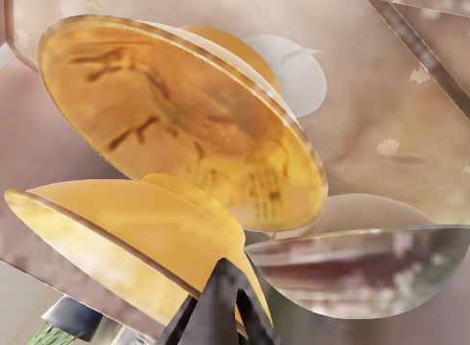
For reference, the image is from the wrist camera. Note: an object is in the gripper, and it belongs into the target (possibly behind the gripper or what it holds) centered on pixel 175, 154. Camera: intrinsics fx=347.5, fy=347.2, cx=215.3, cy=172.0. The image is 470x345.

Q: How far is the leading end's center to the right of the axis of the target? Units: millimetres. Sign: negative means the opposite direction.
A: 29.0

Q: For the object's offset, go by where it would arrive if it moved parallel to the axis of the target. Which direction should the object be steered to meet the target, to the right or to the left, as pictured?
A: It should be steered to the left.

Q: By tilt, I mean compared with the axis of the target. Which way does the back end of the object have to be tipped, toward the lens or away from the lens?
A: Away from the lens

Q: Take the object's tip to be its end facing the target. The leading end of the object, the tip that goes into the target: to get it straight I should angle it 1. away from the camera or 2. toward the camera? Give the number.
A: 2

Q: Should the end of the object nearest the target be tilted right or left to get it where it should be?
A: left

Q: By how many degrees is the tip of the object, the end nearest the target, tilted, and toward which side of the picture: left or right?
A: 5° to the right
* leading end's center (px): (192, 213)
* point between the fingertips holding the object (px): (225, 270)
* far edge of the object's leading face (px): (179, 227)
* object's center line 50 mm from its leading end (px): (146, 282)
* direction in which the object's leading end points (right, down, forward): [0.49, -0.73, 0.48]
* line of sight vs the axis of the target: 66 degrees
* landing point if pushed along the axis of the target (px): (212, 175)
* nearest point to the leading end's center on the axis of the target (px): (152, 191)
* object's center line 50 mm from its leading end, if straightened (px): (152, 286)
